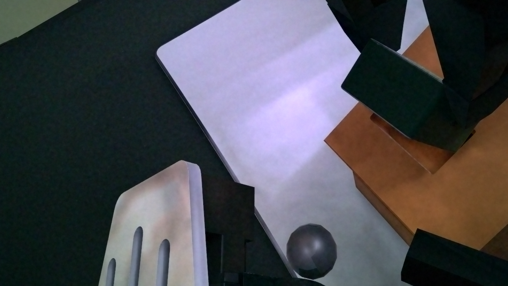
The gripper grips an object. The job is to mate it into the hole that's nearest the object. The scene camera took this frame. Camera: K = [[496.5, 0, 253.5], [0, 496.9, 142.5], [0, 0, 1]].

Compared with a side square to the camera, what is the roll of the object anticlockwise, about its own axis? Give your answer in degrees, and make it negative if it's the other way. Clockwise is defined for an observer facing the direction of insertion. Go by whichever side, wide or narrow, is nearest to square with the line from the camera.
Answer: -8
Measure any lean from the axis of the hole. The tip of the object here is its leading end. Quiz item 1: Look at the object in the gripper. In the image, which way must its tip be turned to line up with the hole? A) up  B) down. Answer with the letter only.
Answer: B
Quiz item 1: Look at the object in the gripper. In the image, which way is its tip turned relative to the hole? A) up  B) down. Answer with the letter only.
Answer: A
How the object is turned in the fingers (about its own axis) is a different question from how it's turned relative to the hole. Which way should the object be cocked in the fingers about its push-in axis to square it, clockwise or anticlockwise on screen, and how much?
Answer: clockwise, 4°
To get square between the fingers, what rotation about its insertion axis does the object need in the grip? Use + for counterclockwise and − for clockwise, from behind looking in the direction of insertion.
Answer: -4°
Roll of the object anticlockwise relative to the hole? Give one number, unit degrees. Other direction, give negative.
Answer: 4
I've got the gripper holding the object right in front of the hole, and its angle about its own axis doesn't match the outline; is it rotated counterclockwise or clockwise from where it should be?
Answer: It's rotated 4° counterclockwise from where it should be.
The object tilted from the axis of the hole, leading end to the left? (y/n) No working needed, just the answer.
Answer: no
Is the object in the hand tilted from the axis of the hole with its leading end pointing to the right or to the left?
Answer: right
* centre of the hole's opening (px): [419, 124]
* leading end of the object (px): [437, 107]
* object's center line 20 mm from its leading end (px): [410, 95]
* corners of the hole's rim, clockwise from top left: [406, 76], [477, 130], [432, 176], [368, 118]
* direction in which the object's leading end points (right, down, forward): [0.73, 0.17, 0.67]
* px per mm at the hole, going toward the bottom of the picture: 2.2
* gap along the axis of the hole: 0.013 m
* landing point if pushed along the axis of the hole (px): [447, 118]
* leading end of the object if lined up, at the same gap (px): [407, 113]
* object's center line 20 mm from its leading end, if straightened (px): [419, 87]
